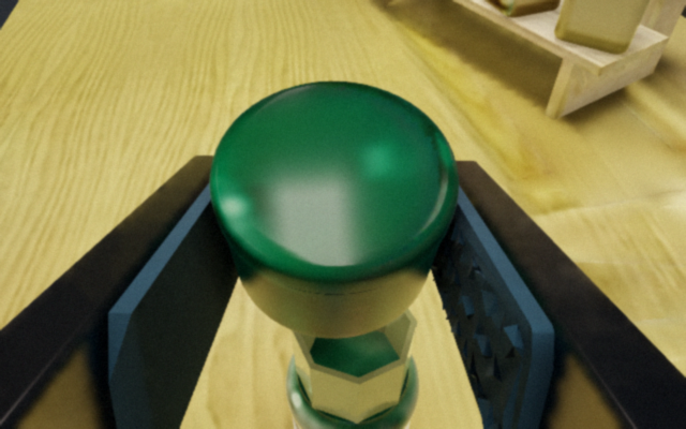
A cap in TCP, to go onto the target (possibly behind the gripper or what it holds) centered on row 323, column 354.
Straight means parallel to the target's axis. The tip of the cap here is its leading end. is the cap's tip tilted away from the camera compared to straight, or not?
yes

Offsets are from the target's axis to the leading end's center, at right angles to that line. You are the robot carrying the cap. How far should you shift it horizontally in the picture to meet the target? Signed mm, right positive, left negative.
+4.3 mm

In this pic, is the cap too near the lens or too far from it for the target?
Too near

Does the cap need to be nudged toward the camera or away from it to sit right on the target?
Away from it

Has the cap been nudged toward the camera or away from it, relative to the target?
Toward it
